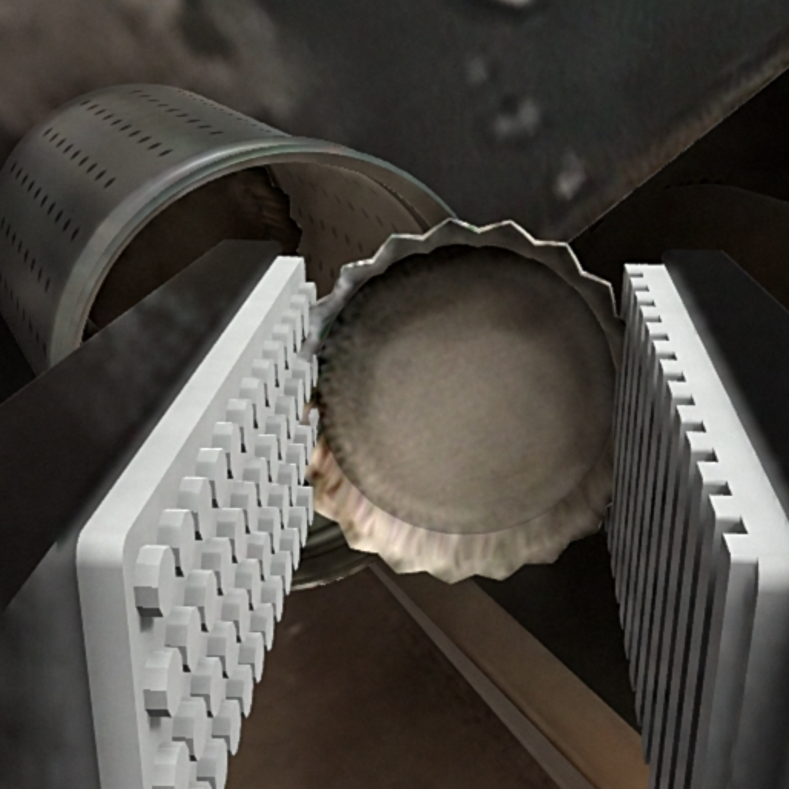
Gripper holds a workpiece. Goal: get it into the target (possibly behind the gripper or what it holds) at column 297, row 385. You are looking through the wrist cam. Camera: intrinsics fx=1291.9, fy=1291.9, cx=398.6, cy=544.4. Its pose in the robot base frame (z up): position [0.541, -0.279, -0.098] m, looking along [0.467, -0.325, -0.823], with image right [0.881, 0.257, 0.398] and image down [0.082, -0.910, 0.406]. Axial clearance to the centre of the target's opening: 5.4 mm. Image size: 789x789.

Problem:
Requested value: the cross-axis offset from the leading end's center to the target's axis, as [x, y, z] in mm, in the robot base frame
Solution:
[-12.2, -3.1, 0.0]
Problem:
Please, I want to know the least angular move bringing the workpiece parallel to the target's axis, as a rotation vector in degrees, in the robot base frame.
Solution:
[-5, 27, 0]
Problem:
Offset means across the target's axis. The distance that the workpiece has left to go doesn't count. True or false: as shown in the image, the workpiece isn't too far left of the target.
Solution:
True
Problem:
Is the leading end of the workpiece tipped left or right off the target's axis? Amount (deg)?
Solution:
28 degrees right
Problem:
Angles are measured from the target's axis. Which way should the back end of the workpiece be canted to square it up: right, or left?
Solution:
It should be canted right.
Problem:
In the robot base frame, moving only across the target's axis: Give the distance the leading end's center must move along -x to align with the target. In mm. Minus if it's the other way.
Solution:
+12
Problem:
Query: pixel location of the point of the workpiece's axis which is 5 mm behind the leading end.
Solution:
(463, 409)
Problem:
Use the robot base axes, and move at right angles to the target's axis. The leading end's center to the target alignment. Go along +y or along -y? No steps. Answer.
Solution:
-y
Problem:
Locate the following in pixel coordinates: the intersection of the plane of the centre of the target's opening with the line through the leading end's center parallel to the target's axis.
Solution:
(437, 371)
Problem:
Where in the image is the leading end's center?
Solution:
(465, 390)
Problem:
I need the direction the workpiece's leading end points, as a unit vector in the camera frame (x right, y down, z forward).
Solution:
[0.07, -0.40, 0.91]
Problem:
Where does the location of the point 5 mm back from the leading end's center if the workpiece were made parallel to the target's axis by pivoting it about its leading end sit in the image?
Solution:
(493, 410)
